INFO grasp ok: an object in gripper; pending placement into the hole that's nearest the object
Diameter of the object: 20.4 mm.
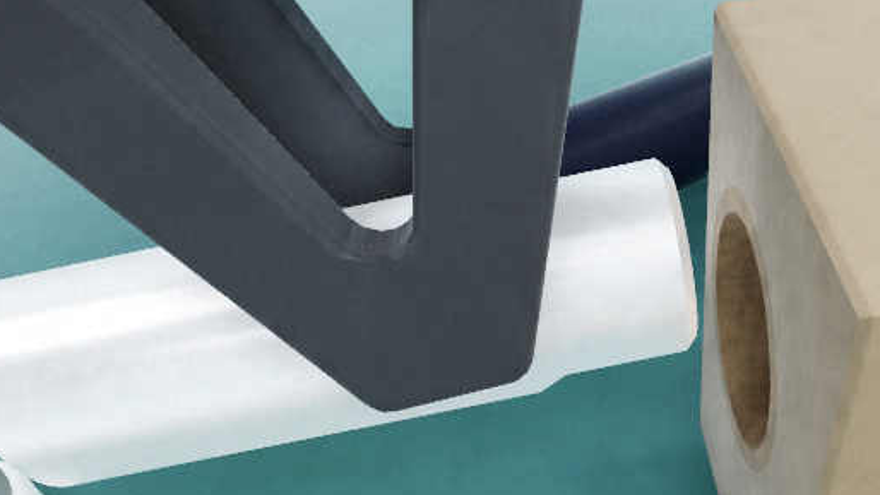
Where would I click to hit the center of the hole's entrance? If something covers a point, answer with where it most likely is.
(740, 334)

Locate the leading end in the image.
(679, 255)

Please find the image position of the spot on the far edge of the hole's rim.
(718, 331)

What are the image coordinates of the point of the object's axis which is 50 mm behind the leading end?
(178, 357)

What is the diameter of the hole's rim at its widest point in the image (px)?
241 px

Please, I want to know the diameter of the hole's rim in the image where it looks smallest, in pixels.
49 px

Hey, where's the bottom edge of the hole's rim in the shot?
(750, 449)

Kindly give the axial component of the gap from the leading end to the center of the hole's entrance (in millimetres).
4.1 mm

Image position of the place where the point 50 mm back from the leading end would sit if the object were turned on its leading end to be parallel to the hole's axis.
(161, 324)

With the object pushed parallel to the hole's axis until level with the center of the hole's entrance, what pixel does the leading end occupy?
(722, 249)

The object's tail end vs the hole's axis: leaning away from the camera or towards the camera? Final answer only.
Away

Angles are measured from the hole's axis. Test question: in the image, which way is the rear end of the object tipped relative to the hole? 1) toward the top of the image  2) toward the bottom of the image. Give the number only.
2

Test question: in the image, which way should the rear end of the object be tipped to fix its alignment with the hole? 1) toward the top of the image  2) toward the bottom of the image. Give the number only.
1

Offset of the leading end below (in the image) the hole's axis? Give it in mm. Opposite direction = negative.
-7.9

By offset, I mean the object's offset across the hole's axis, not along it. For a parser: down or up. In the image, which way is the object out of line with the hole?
up

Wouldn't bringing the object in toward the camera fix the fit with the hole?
Yes

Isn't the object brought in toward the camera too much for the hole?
No
